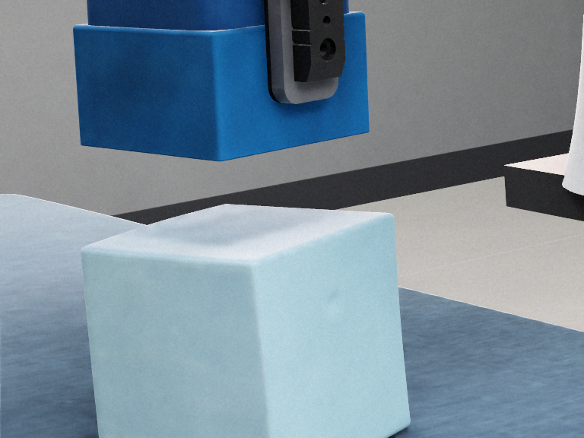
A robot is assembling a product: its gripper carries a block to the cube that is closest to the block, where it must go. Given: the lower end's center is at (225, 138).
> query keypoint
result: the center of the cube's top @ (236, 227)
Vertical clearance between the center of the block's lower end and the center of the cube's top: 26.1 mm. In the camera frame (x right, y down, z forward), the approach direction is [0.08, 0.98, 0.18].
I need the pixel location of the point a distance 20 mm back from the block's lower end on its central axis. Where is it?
(221, 72)

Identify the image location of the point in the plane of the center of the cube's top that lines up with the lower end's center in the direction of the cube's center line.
(232, 223)

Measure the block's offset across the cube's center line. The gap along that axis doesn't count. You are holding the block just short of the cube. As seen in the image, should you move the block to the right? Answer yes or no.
Yes

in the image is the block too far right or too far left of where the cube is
too far left

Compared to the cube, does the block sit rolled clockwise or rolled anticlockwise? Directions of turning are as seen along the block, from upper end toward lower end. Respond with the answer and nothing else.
Clockwise

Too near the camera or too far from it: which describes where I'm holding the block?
Too far from it.

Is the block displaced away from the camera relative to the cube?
Yes

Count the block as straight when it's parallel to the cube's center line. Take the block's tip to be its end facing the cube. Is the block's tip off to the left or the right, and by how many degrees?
The left, 2°

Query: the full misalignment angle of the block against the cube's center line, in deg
2
